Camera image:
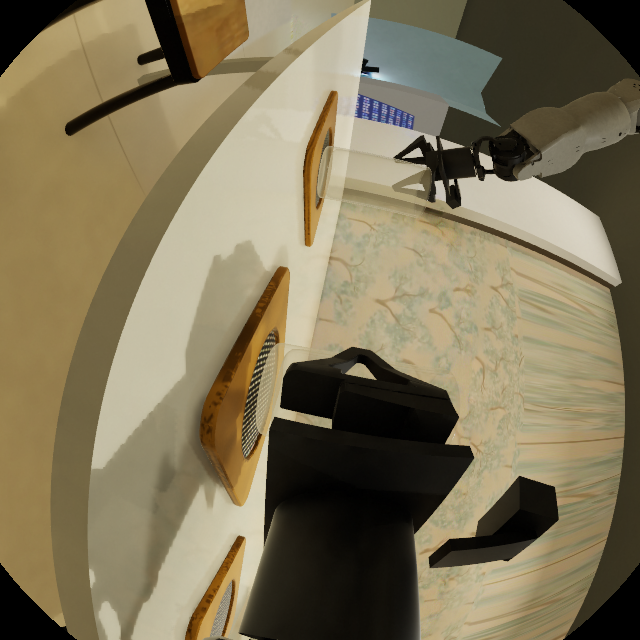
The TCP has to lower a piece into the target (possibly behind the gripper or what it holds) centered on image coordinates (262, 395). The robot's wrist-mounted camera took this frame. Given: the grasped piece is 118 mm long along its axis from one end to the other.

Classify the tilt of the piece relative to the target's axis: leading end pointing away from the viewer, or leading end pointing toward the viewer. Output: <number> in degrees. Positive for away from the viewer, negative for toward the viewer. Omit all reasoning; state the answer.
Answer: 1

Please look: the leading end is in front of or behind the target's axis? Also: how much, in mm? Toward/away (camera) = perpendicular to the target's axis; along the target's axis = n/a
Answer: Unclear from this view: somewhere between 22.0 mm in front and 4.0 mm in front. A closer look or another angle would help.

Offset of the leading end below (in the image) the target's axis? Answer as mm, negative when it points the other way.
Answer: -5.6

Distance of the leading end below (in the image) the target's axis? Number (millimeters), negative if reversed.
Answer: -5.6
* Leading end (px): (267, 388)
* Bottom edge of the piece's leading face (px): (259, 431)
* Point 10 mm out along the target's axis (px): (276, 398)
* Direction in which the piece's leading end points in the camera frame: [-0.98, -0.17, 0.04]
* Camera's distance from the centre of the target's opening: 20.5 cm

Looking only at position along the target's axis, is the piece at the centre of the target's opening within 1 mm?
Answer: No
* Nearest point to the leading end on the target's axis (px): (270, 396)
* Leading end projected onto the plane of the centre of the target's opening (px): (259, 386)
